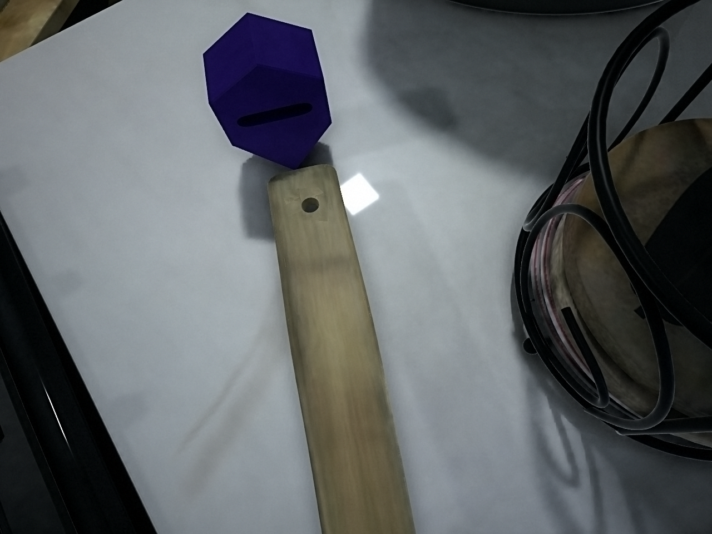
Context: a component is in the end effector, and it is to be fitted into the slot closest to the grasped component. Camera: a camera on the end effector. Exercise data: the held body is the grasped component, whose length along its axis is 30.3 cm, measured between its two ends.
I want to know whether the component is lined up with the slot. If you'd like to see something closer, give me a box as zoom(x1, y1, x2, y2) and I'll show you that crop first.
zoom(100, 0, 490, 390)
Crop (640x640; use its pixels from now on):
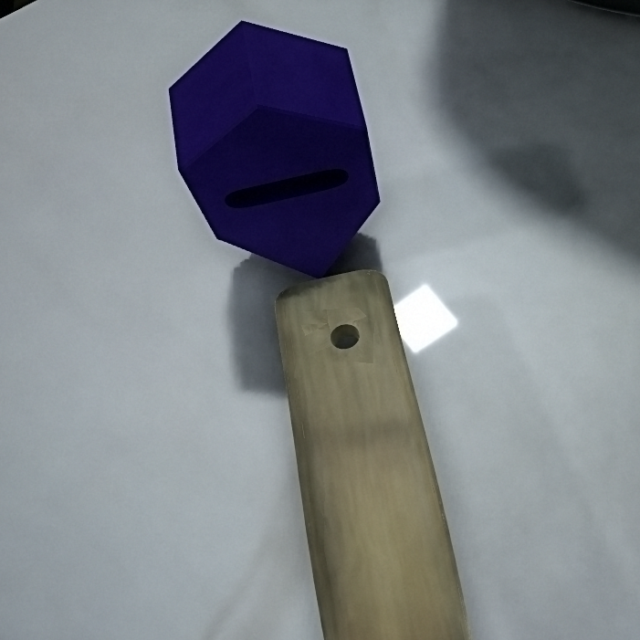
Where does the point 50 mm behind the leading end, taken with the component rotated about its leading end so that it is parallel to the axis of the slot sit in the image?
[370, 485]
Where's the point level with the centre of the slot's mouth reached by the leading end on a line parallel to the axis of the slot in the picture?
[317, 226]
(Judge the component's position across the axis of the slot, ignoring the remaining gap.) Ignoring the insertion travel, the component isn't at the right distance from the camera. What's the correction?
Bring it closer to the camera.
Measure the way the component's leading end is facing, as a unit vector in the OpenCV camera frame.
[-0.21, -0.86, 0.46]
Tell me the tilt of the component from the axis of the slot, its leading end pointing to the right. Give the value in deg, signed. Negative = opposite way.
1
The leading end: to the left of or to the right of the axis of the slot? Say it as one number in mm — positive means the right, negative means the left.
5
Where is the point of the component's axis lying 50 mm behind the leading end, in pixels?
[366, 475]
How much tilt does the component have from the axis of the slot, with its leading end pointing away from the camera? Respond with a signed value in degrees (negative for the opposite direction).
7
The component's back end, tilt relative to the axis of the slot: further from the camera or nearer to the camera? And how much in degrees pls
nearer, 7°
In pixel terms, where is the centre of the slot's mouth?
[287, 189]
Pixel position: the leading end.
[329, 283]
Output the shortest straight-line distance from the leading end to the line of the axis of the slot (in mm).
15 mm
